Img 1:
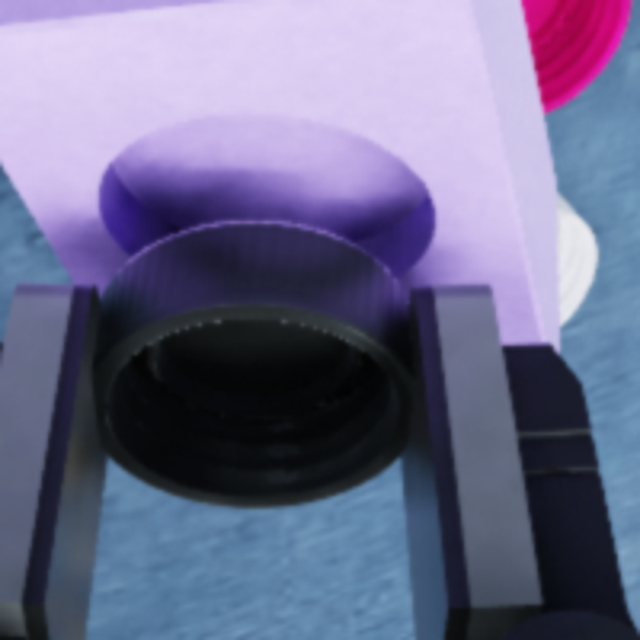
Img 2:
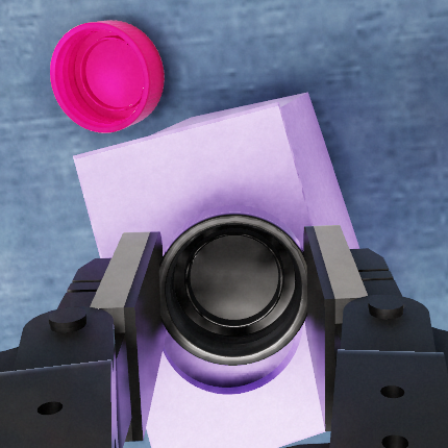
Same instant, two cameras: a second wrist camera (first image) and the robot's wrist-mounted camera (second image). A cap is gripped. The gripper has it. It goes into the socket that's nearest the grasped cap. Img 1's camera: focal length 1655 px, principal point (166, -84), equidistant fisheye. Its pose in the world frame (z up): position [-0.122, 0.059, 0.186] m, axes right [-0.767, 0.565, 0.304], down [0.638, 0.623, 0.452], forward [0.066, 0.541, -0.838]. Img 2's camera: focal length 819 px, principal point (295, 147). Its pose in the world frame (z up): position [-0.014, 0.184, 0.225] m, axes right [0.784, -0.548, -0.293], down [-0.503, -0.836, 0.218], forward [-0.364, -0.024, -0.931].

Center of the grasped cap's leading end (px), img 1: (254, 325)
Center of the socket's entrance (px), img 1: (266, 217)
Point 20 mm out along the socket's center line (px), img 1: (245, 418)
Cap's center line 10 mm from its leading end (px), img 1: (252, 411)
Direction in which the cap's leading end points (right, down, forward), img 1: [0.05, -0.57, 0.82]
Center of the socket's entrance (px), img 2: (231, 320)
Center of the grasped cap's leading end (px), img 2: (234, 275)
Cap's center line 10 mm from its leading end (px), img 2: (234, 290)
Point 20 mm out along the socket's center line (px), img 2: (237, 336)
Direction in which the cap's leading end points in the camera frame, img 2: [-0.07, -0.12, 0.99]
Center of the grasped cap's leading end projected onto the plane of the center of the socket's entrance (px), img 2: (232, 272)
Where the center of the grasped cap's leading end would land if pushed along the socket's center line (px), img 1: (260, 274)
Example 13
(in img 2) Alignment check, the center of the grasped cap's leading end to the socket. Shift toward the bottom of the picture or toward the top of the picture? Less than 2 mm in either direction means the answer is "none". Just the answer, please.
Down
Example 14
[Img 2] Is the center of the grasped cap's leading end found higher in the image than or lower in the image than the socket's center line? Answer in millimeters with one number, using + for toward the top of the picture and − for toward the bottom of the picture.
9.6
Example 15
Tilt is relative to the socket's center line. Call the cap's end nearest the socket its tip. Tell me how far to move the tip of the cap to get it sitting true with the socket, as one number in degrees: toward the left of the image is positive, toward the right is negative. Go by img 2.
3.9°
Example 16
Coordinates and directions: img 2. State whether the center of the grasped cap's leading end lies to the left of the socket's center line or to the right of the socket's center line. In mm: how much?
Right, 0.3 mm
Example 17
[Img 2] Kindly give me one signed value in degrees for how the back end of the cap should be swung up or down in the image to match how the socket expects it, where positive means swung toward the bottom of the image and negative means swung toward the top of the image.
-10.7°
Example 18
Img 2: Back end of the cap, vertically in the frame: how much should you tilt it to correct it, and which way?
10.7°, up
